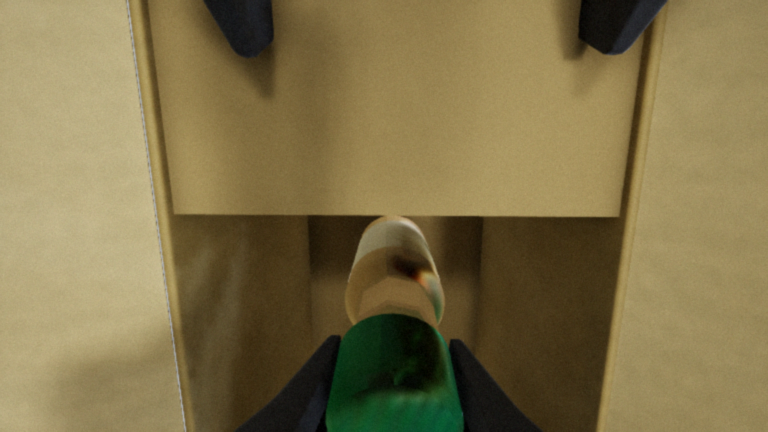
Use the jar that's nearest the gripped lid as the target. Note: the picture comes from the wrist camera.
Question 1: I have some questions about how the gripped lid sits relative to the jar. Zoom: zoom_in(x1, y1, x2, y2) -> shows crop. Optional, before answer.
zoom_in(270, 222, 480, 432)
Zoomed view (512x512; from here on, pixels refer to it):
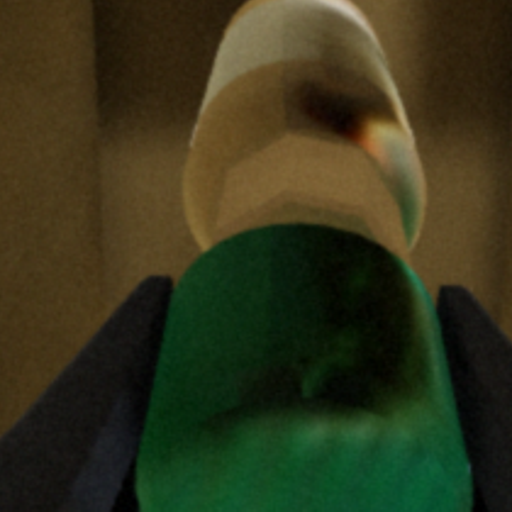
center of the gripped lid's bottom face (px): (302, 336)
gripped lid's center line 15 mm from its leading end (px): (300, 442)
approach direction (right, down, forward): [0.04, -0.21, 0.98]
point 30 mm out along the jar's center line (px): (303, 471)
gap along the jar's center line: 7 mm
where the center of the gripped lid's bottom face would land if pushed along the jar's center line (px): (302, 303)

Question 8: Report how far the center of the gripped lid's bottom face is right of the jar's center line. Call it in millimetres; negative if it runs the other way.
0

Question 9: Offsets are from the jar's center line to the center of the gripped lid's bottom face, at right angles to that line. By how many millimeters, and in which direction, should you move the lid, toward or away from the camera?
2 mm toward the camera

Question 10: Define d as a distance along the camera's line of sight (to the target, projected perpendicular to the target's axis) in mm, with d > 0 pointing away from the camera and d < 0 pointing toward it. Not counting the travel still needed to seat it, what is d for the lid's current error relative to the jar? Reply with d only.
2

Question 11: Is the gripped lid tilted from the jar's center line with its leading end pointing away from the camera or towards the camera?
towards

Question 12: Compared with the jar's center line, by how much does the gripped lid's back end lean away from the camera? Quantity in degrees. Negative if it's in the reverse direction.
8
